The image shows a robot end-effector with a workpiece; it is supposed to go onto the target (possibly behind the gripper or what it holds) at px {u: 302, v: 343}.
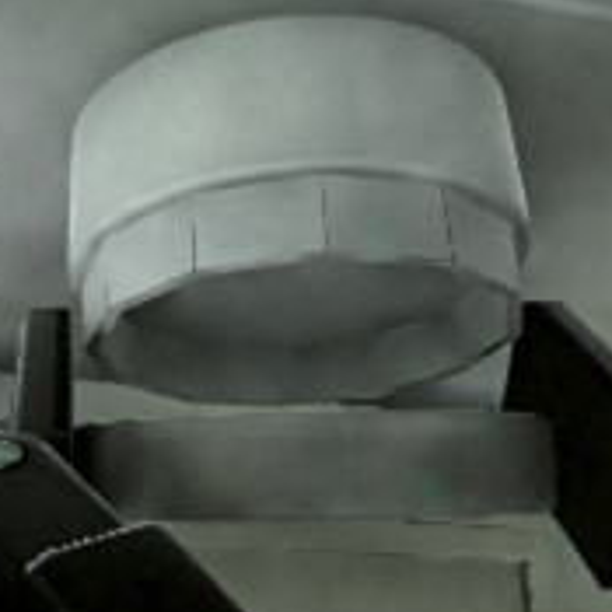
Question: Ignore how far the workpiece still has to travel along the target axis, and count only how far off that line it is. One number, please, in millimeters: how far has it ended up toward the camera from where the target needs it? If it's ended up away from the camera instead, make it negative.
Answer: -6.3 mm

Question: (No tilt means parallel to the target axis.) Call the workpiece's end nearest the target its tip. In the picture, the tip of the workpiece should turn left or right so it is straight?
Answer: left

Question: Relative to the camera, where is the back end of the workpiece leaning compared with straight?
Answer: Away from the camera

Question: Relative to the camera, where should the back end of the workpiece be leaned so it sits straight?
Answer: Toward the camera

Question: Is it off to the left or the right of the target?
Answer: left
